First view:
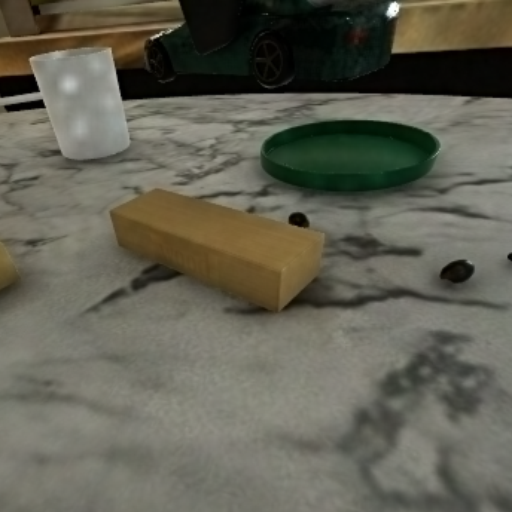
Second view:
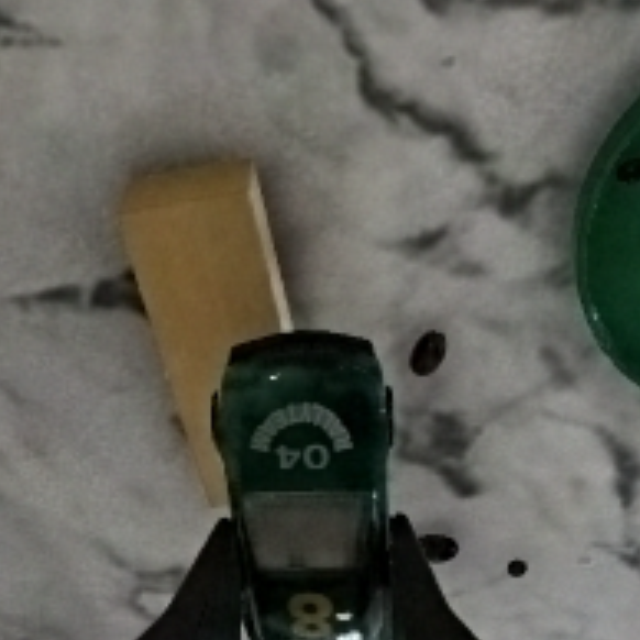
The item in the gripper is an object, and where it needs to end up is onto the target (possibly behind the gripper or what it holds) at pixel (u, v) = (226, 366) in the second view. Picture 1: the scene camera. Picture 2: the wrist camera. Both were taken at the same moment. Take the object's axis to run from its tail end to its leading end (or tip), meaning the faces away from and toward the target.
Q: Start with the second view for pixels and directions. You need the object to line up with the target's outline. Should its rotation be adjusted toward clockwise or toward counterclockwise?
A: It should be adjusted toward counterclockwise.

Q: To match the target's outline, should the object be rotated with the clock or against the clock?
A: against

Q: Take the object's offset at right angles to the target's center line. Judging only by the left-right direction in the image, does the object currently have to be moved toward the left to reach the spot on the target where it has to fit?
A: Yes

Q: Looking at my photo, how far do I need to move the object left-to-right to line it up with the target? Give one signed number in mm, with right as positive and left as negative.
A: -17 mm

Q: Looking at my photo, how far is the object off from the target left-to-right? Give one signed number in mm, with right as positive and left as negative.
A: +17 mm

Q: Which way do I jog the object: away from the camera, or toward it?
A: away
